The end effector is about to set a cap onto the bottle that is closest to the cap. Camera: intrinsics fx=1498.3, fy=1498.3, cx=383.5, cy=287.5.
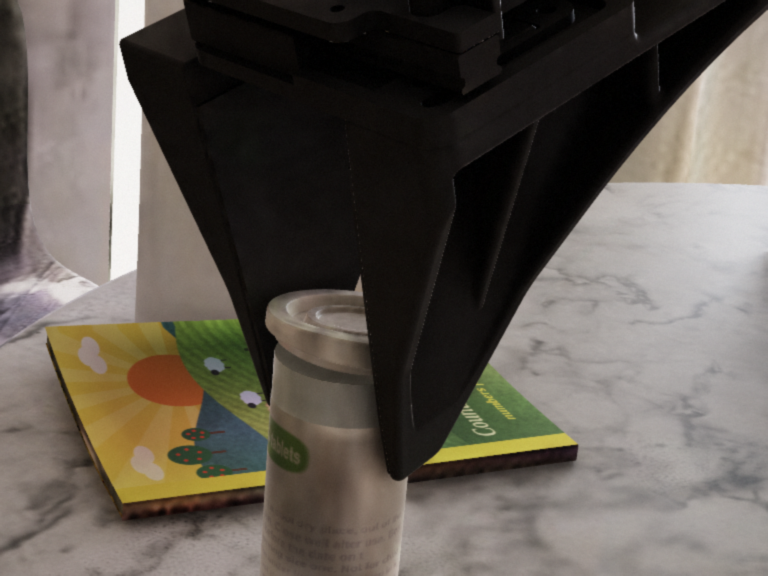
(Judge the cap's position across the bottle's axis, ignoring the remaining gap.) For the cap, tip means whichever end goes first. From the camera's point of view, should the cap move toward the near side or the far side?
Toward the near side.

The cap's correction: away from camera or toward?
Toward the camera.

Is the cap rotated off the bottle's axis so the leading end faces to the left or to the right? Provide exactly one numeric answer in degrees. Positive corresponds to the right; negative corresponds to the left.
-3

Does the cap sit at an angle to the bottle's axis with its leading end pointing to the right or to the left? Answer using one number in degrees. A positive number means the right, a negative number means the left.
-3

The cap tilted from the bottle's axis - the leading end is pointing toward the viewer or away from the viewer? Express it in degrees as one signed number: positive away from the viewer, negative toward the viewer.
-1

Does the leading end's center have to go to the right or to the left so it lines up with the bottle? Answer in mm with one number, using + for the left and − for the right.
1

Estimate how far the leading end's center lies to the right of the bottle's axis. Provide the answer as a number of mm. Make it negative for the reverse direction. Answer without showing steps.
1
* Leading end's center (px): (353, 346)
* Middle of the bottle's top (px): (346, 354)
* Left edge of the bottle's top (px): (274, 348)
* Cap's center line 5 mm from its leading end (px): (356, 322)
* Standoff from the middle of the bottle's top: 1 mm
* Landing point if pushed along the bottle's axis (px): (352, 351)
